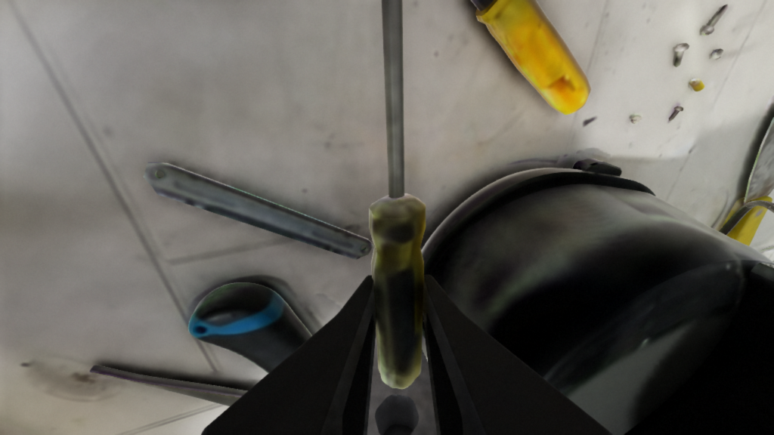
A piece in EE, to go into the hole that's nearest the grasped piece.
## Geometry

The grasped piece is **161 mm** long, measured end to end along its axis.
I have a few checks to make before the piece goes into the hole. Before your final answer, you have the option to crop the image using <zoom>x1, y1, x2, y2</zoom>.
<zoom>310, 235, 510, 435</zoom>
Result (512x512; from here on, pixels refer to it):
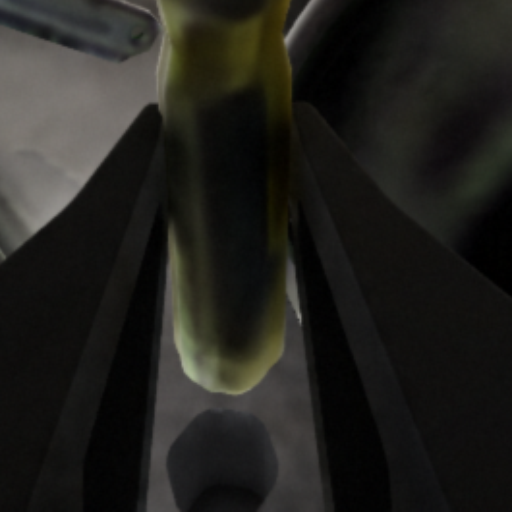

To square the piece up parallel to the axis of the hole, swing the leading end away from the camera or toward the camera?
Away

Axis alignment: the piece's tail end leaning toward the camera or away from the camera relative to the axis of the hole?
Away

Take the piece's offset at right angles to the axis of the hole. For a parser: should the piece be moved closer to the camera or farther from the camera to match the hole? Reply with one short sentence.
It should be moved farther from the camera.

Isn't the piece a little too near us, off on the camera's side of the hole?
Yes
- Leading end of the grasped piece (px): [229, 362]
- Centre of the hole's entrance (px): [222, 463]
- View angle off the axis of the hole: 26 degrees
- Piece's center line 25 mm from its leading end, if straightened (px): [226, 272]
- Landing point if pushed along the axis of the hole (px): [233, 471]
